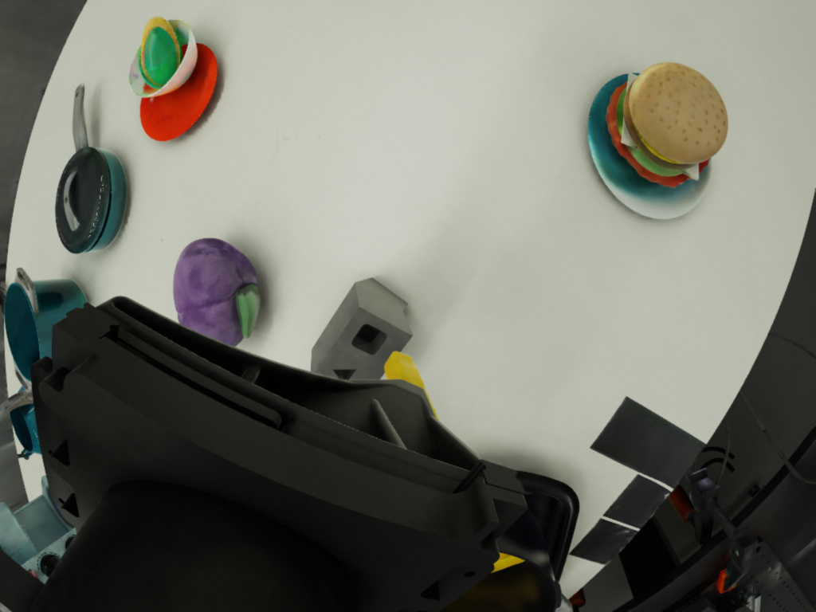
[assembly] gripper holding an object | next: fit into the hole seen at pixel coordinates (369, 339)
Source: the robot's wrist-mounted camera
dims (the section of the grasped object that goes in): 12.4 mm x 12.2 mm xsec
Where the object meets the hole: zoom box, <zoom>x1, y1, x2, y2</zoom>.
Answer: <zoom>300, 280, 430, 410</zoom>
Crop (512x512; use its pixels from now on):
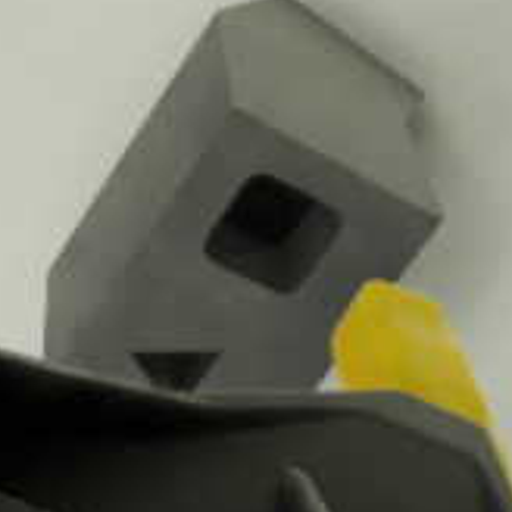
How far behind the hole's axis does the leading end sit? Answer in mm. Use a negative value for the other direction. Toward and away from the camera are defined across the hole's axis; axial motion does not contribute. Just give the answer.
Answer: 5
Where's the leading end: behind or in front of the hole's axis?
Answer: Behind
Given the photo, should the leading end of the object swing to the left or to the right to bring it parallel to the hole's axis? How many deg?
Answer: Right, 1 degree
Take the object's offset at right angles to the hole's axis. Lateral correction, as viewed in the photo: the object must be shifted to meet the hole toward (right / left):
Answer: Left
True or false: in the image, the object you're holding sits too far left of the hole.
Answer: False
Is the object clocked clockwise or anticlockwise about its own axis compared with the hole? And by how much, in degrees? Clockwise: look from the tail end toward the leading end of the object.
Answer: Anticlockwise, 5 degrees
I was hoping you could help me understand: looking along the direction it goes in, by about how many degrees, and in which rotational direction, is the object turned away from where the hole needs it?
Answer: 5° counterclockwise
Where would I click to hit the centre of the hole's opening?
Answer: x=273, y=235
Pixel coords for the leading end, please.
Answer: x=382, y=315
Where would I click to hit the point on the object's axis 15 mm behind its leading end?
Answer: x=405, y=380
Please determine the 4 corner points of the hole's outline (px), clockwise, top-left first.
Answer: x=255, y=166, x=351, y=217, x=290, y=300, x=195, y=253
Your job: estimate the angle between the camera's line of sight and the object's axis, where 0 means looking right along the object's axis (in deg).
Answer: 34 degrees
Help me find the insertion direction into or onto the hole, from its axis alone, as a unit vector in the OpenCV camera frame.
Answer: [-0.19, -0.41, 0.89]
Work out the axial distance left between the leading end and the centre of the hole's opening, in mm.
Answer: 19 mm
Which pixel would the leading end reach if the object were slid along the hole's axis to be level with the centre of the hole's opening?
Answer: x=360, y=244
